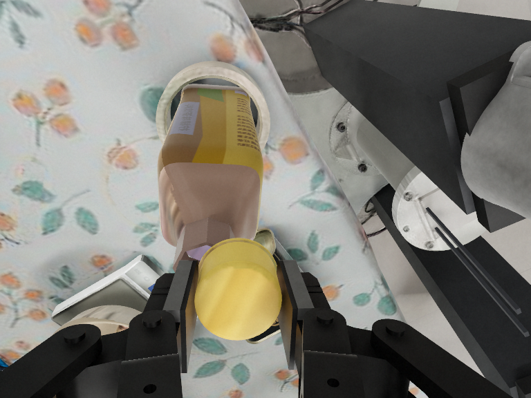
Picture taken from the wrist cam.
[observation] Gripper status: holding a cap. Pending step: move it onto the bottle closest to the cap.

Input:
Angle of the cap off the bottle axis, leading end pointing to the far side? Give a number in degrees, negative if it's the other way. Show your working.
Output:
If it were straight, the cap would be seen about 41° from end-on
It's seen about 25° from end-on
Its tail end leans 41 - 25 = 16° to the near side, so its leading end points to the far side
So: +16
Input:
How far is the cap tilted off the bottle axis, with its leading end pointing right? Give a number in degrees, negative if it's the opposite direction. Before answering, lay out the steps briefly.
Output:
Leading end at (237,275)
20 mm back along its center line: (238,300)
If it were straight, that would be at (239,313)
The difference has a component of 1.4 px left
At about 2.82 px/mm, that's 1.4 / 2.82 = 0.5 mm
Its tail end leans asin(0.5 / 20) = 1° that way, so its leading end points right
So: +1
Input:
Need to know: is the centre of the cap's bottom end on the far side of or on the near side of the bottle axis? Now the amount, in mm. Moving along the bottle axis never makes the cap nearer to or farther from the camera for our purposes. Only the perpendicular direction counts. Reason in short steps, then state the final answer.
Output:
Leading end at (237,275), bottle at (206,268)
Gap along the axis ≈ 5.6 mm
Pushed straight on, it lands at (237,266)
Its miss has a component of 1.7 px to the near side
Scale that way ≈ 1.89 px/mm
Offset = 1.7 / 1.89 = 0.9 mm
So: 0.9 mm to the near side
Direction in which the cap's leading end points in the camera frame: [-0.08, -0.24, 0.97]
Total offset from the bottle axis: 12.9 mm
